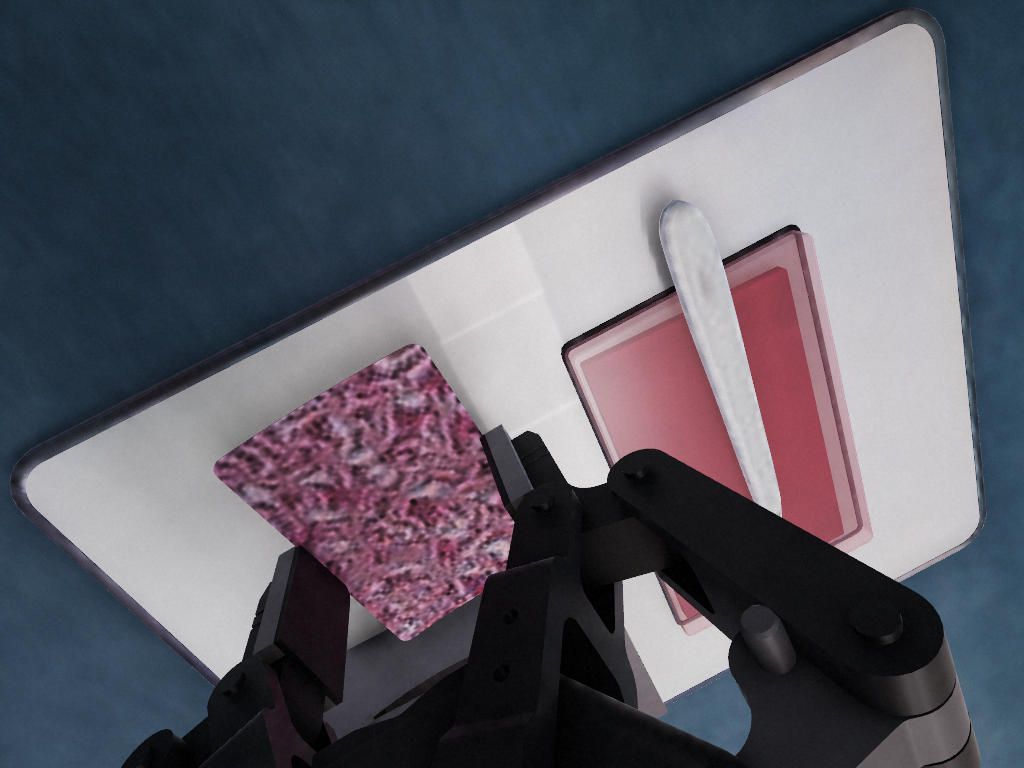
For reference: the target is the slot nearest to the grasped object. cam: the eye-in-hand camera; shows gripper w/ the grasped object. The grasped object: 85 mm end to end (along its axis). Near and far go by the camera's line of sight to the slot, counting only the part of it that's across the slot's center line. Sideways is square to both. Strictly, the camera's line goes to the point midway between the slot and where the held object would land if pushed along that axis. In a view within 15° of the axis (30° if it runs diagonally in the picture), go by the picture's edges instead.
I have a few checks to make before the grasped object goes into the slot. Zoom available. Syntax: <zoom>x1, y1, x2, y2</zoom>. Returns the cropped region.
<zoom>80, 178, 670, 768</zoom>
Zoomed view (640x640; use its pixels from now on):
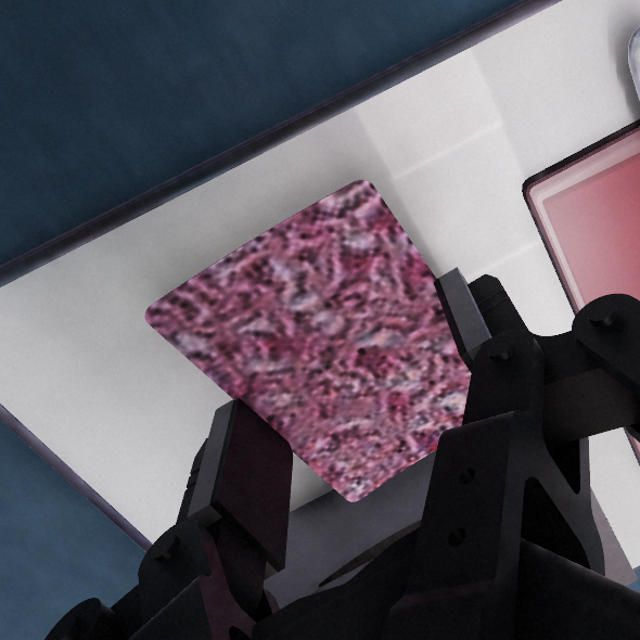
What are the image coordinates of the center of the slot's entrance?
[408, 533]
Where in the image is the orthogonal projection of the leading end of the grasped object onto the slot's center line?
[382, 499]
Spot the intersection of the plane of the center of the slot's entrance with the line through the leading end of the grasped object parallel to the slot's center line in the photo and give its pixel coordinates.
[460, 487]
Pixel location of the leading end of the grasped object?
[437, 452]
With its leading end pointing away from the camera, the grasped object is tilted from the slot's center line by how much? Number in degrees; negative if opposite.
6
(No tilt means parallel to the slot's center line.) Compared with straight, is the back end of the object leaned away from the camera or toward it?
Toward the camera
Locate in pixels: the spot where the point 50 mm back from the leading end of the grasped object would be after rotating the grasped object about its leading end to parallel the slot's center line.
[350, 322]
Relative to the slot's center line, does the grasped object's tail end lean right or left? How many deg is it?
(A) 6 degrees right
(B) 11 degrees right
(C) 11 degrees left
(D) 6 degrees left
D
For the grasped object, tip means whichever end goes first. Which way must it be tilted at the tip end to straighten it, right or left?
left
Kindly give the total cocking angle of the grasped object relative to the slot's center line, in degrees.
8 degrees
